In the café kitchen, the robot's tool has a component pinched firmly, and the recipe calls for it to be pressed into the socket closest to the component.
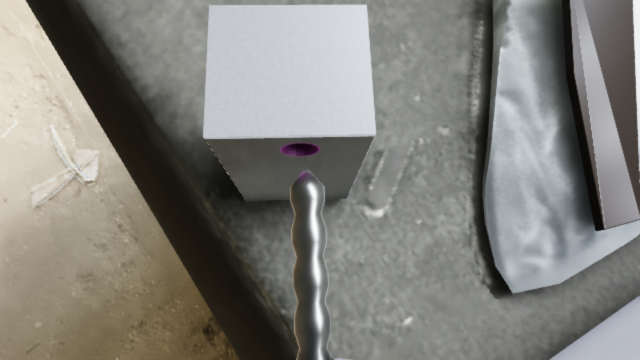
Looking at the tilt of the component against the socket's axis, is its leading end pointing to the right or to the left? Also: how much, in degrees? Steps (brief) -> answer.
Leading end at (306, 166)
30 mm back along its center line: (310, 271)
If it were straight, that would be at (308, 271)
The difference has a component of 1.6 px to the right
At about 3.61 px/mm, that's 1.6 / 3.61 = 0.4 mm
Its back end leans asin(0.4 / 30) = 1° that way, so its leading end points to the left
So: Left, 1 degree
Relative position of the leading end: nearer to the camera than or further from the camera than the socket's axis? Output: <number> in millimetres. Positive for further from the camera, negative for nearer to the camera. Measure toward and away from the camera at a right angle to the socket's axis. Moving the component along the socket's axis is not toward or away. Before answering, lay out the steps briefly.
Leading end at (306, 166), socket at (300, 149)
Gap along the axis ≈ 7.9 mm
Pushed straight in, it lands at (305, 141)
Its miss has a component of 8.1 px nearer to the camera
Scale that way ≈ 1.12 px/mm
Offset = 8.1 / 1.12 = 7.2 mm
So: -7.2
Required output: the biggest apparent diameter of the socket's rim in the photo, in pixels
38 px
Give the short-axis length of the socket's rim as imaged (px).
12 px
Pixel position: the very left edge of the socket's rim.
(281, 150)
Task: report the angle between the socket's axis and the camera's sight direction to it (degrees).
71 degrees
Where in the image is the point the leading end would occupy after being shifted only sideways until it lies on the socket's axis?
(300, 173)
